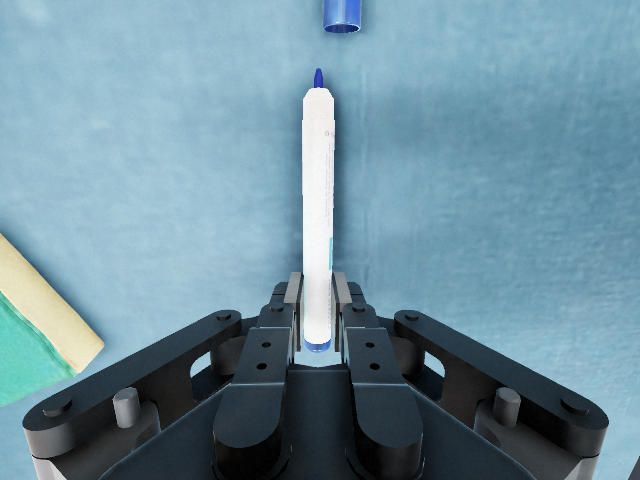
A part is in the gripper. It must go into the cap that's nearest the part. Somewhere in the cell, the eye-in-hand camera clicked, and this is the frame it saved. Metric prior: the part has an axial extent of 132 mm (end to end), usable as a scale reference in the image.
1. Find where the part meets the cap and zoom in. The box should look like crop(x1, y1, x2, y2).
crop(240, 20, 400, 180)
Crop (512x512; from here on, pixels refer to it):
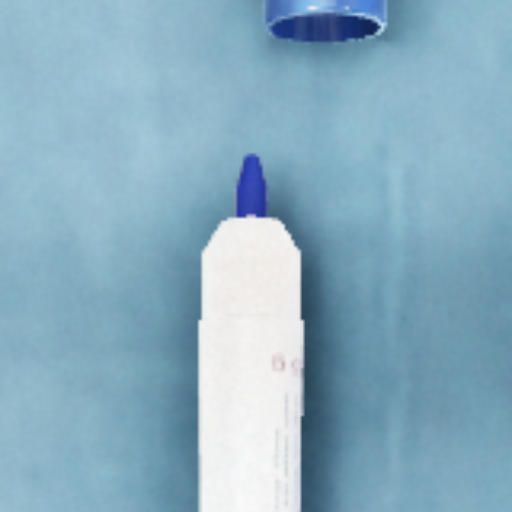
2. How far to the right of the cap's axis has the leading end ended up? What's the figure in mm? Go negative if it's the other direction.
-9.1
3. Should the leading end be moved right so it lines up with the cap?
Yes
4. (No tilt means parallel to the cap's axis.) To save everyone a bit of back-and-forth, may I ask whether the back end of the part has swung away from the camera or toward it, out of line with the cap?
Toward
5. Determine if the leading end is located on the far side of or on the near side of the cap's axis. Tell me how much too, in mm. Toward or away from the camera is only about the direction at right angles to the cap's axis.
Far side, 1.5 mm
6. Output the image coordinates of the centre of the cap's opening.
[324, 28]
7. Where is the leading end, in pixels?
[251, 156]
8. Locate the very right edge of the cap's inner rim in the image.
[380, 28]
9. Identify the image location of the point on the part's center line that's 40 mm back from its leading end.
[250, 471]
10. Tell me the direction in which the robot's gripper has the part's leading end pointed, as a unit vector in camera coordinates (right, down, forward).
[0.01, -0.97, -0.25]
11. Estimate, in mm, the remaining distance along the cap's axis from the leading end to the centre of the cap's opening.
13.8 mm
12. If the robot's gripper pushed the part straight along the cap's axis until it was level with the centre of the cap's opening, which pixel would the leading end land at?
[251, 32]
